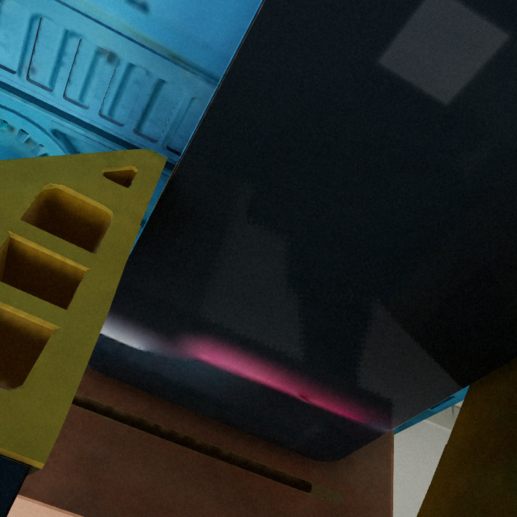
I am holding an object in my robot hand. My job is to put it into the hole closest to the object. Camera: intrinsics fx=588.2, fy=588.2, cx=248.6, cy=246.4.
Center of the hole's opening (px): (182, 440)
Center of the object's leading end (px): (208, 415)
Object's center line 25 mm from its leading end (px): (246, 378)
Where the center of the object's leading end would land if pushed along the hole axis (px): (205, 417)
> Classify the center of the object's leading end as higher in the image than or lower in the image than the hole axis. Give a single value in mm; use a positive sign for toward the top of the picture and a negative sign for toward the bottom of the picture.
7
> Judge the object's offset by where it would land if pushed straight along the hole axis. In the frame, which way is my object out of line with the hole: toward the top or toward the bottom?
top
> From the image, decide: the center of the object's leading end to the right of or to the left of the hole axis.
Right
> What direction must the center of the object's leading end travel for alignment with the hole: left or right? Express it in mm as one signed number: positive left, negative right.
6
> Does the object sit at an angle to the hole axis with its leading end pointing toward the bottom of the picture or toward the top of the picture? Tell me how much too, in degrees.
1.2 degrees down
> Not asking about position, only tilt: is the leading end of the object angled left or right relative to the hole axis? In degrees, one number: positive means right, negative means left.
-0.1
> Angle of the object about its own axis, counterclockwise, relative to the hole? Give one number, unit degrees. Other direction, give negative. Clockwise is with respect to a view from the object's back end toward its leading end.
-0.6
